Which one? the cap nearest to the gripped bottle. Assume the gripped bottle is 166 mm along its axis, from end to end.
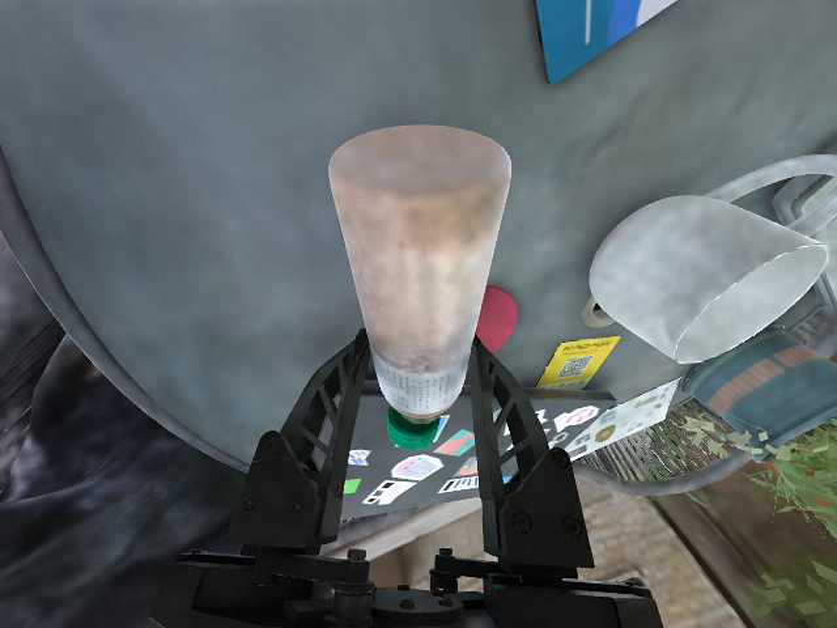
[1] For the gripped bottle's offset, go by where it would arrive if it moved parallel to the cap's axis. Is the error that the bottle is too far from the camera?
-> No

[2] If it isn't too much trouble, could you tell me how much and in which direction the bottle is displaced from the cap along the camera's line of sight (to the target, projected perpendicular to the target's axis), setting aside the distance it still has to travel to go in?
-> 4.1 mm toward the camera

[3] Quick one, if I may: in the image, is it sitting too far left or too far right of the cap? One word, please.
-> right

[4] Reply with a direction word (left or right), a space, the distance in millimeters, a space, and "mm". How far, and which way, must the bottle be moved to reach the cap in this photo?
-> left 3.7 mm

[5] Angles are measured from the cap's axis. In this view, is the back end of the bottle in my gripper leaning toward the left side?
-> Yes

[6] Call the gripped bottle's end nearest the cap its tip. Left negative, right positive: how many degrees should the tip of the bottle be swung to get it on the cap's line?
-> -4°

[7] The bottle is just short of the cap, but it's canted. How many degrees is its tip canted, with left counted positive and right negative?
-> -4°

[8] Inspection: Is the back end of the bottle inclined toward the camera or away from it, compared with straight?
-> The back end is inclined 20° toward the camera.

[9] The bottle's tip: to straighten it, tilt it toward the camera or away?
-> Toward, by 20°.

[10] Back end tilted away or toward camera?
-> toward
